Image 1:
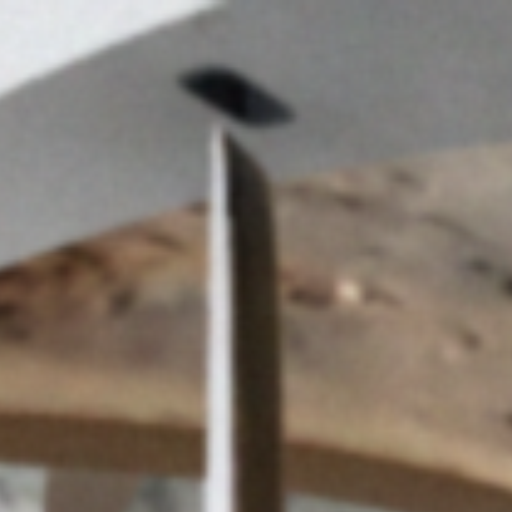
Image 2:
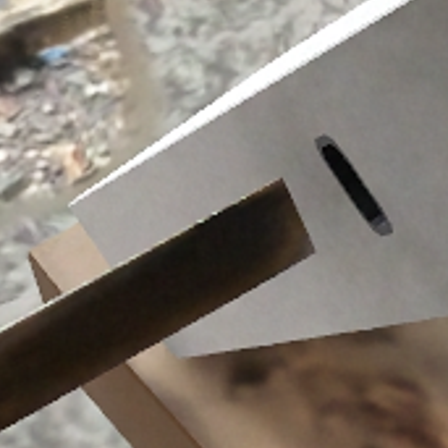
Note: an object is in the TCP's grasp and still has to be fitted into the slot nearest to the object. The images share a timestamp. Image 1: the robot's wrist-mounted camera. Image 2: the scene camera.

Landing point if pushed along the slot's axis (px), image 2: (351, 176)
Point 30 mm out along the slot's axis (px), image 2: (134, 346)
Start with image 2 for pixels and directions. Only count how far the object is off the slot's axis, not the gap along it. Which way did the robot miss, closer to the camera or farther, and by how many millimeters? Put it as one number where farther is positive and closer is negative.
-1 mm
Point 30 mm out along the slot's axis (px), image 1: (244, 362)
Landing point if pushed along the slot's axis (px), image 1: (240, 90)
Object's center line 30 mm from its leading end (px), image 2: (59, 346)
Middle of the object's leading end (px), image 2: (298, 215)
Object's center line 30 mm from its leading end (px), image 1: (246, 415)
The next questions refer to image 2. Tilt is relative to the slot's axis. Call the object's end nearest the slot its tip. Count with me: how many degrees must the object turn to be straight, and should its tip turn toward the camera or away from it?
6 degrees, toward the camera.
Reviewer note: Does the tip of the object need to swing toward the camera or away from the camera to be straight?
The tip needs to swing 6° toward the camera.
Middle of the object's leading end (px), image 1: (242, 150)
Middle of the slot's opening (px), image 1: (237, 98)
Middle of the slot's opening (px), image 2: (353, 185)
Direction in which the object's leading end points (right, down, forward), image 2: [0.83, -0.44, 0.35]
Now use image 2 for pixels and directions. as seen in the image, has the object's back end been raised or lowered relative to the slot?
it's been raised.
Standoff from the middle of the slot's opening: 7 mm
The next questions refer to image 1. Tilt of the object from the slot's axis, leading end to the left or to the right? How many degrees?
0 degrees
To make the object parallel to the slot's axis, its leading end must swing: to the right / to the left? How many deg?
0 degrees
